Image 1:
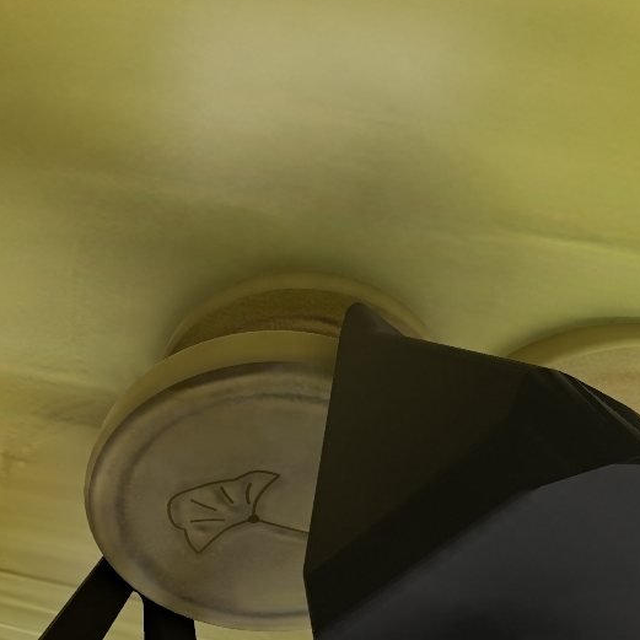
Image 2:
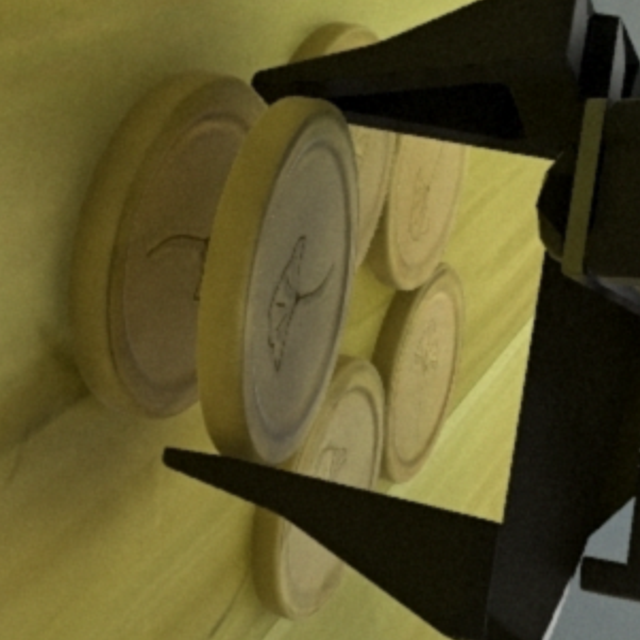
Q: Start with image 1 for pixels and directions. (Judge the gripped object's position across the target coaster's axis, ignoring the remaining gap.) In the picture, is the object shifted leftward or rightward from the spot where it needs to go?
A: It's shifted leftward.
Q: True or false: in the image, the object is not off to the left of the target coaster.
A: False
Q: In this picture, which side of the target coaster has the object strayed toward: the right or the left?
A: It has strayed toward the left.
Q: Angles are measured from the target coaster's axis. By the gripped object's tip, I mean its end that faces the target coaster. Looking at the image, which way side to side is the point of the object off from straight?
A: Left
